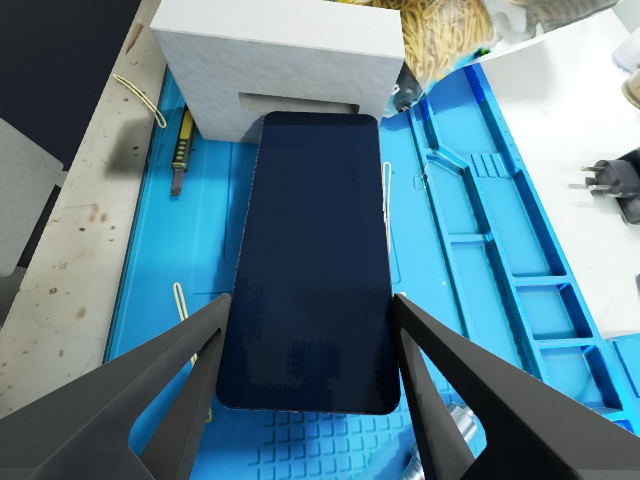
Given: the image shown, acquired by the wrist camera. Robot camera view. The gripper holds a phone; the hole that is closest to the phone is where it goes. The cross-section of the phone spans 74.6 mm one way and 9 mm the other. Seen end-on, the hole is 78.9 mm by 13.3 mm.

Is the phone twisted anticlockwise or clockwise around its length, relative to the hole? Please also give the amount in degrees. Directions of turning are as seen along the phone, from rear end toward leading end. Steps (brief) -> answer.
Across its leading end, its midline runs from [271, 115] to [371, 118]
Matched to the hole, that would run from [270, 111] to [370, 121]
So it's rolled about 4° anticlockwise
Answer: 4 degrees anticlockwise

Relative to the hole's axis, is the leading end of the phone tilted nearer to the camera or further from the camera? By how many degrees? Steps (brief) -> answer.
Leading end at [321, 117]
50 mm back along its center line: [318, 177]
If it were straight, that would be at [318, 179]
The difference has a component of 2.3 px nearer to the camera
At about 1.01 px/mm, that's 2.3 / 1.01 = 2.3 mm
Its rear end leans asin(2.3 / 50) = 3° that way, so its leading end points further from the camera
Answer: 3 degrees further

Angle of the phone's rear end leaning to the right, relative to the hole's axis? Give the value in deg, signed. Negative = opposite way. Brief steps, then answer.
Leading end at [321, 117]
50 mm back along its center line: [318, 177]
If it were straight, that would be at [318, 179]
The difference has a component of 0.1 px to the left
At about 1.69 px/mm, that's 0.1 / 1.69 = 0.1 mm
Its rear end leans asin(0.1 / 50) = 0° that way
Answer: 0

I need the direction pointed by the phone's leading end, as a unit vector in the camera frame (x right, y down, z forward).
[0.04, -0.91, 0.41]

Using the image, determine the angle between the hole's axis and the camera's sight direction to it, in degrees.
41

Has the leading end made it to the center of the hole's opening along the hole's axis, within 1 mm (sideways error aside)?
no

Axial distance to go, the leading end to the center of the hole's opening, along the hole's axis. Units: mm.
4.7 mm

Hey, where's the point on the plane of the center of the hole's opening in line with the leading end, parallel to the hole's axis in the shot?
[321, 111]
